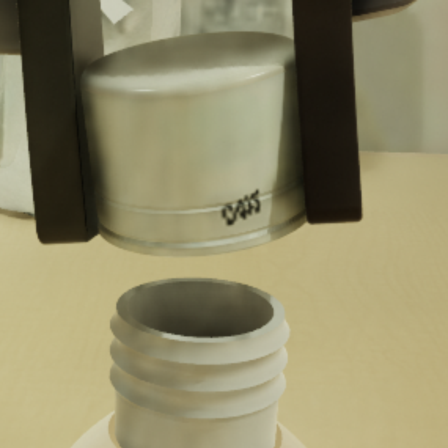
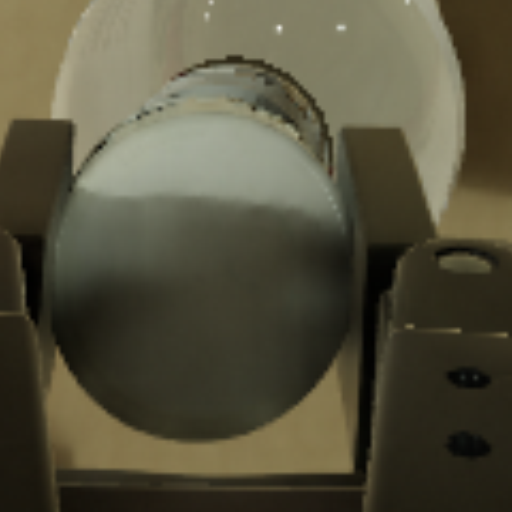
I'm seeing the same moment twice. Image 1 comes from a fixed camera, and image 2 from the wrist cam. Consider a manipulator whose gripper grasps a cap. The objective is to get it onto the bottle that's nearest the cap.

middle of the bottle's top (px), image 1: (199, 307)
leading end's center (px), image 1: (204, 213)
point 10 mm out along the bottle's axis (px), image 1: (202, 244)
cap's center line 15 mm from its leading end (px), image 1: (194, 114)
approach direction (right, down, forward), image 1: [0.01, 0.93, 0.36]
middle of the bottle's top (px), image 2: (215, 189)
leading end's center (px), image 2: (201, 243)
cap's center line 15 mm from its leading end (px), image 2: (202, 262)
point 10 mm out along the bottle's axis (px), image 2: (205, 206)
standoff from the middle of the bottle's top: 13.7 mm
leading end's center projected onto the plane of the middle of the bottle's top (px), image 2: (215, 217)
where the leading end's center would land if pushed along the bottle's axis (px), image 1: (200, 299)

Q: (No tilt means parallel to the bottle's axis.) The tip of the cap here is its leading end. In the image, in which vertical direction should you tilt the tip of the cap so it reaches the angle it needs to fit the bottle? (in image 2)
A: Up

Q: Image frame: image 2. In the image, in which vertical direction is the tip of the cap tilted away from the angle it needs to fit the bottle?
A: Down

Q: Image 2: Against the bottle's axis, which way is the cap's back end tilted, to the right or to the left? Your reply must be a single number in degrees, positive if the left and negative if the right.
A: -8

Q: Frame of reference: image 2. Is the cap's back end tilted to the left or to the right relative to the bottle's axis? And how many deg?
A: 8 degrees right

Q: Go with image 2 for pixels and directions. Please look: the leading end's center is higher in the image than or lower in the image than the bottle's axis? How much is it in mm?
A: 3.3 mm lower
